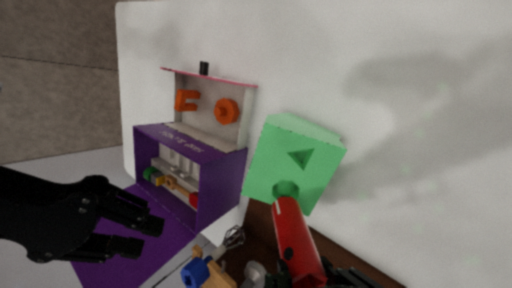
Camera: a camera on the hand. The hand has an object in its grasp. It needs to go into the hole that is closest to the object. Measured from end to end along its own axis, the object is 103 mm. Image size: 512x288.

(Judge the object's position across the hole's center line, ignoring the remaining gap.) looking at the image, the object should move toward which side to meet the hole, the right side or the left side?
the right side

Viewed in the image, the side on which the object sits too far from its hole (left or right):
Left

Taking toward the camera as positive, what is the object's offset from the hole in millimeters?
-9 mm

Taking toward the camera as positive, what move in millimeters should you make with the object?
9 mm

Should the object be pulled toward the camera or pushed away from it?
pulled

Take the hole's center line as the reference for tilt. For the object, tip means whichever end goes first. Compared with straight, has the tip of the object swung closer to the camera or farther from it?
closer

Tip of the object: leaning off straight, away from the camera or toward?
Toward

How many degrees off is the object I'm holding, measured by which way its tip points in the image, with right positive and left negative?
-10.4°
